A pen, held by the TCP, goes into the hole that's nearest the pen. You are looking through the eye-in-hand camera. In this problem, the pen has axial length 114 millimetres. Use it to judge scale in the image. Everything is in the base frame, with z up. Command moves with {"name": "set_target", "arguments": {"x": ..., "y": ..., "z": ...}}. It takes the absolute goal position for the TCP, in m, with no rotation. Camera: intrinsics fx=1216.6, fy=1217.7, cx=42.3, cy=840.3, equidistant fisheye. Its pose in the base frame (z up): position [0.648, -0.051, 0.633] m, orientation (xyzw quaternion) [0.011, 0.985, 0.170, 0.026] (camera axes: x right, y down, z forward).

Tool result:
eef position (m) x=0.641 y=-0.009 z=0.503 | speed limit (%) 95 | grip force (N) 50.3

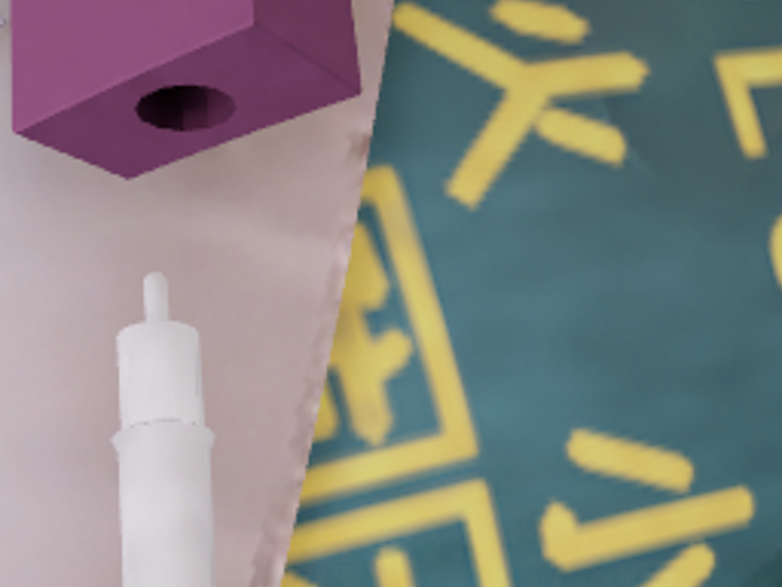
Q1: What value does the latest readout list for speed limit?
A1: 95%
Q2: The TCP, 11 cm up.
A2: {"name": "set_target", "arguments": {"x": 0.641, "y": -0.009, "z": 0.613}}
